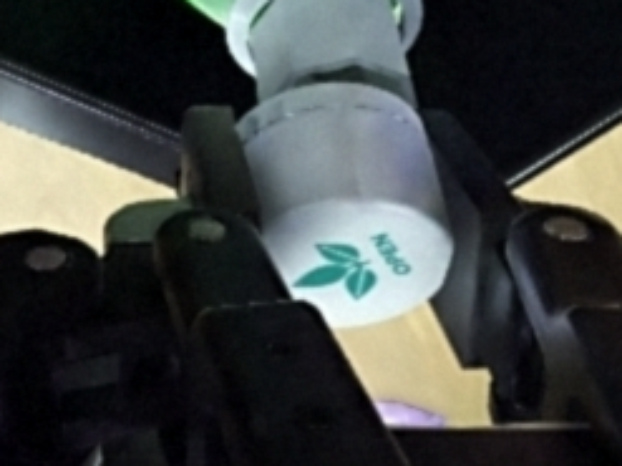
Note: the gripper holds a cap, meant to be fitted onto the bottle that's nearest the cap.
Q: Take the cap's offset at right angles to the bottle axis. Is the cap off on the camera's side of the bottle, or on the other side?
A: the camera's side

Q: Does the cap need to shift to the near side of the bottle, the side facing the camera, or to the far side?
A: far

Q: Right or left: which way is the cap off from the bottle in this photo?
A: It's off to the left.

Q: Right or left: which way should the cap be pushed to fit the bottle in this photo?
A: It should be pushed to the right.

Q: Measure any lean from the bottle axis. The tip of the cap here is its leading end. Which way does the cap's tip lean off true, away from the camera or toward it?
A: Away

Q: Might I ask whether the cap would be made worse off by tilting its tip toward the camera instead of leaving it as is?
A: No
